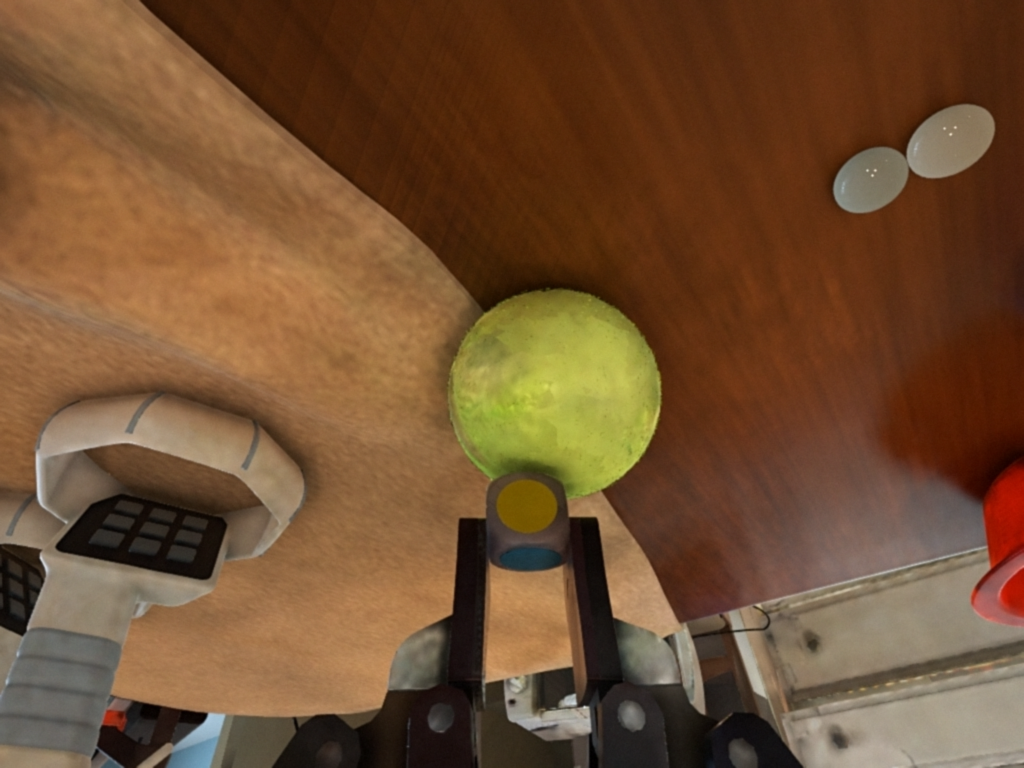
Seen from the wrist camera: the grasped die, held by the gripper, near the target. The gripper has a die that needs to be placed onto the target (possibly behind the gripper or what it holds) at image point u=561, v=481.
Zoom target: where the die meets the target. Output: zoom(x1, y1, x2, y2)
zoom(400, 410, 640, 650)
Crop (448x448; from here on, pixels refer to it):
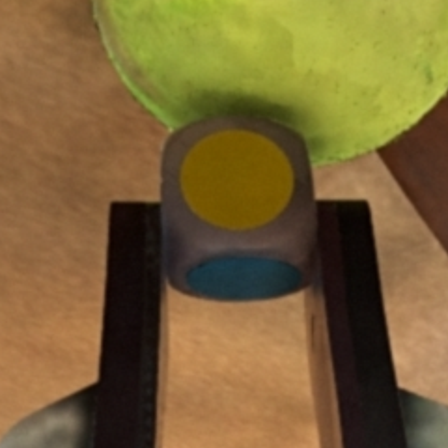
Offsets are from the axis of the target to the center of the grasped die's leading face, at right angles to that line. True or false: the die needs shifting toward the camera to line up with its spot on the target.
False
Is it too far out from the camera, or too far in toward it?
Too far in toward the camera, 2.0 mm.
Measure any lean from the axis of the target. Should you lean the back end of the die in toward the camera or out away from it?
toward
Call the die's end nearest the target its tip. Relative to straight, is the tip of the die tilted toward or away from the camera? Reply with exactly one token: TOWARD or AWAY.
TOWARD
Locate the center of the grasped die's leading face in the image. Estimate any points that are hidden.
(233, 146)
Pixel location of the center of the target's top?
(301, 134)
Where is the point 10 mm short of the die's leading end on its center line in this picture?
(236, 212)
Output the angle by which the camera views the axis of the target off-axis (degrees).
56°
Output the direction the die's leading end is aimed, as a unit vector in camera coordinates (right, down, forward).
[-0.02, -0.77, 0.63]
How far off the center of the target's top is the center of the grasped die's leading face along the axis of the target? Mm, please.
2.7 mm
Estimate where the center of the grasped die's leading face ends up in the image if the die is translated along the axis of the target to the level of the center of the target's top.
(232, 130)
